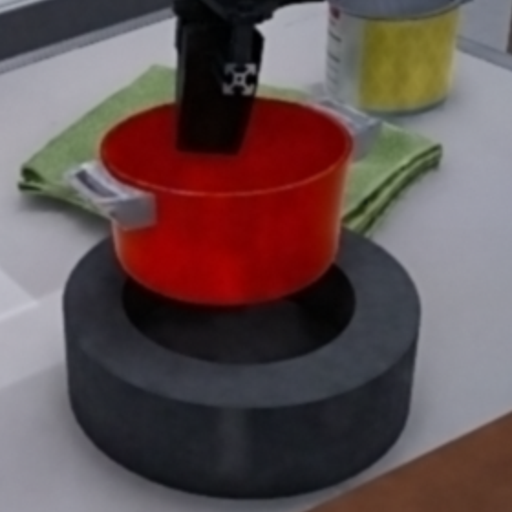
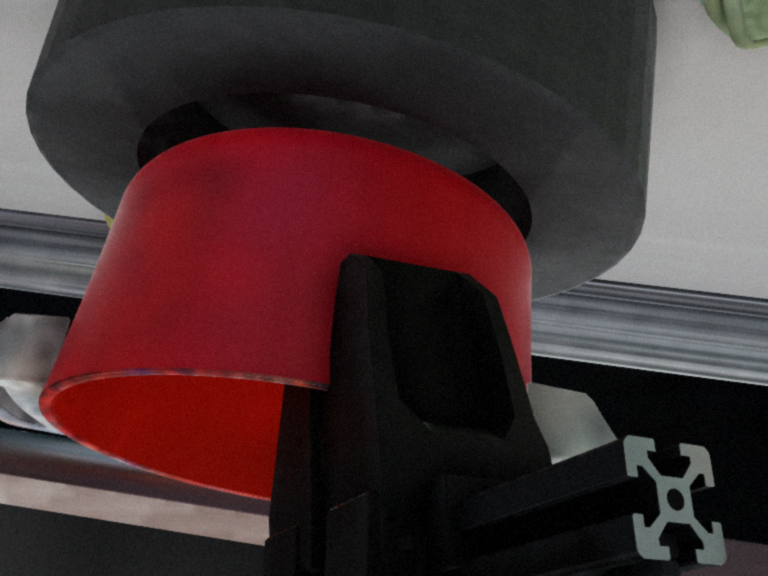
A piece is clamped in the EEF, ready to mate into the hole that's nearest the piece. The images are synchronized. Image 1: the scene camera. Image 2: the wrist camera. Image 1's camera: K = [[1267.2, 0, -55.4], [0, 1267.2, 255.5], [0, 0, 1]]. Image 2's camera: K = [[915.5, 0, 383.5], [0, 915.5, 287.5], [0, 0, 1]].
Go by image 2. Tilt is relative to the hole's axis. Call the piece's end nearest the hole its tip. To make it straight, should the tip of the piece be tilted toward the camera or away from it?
The tip should be tilted 4° toward the camera.
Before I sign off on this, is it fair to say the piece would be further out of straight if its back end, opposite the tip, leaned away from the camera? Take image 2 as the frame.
No
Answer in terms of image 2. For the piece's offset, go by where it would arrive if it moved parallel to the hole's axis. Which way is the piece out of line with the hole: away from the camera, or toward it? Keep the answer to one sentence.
It is out of line toward the camera.
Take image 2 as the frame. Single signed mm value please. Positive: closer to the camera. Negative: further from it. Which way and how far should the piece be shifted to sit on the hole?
-10.4
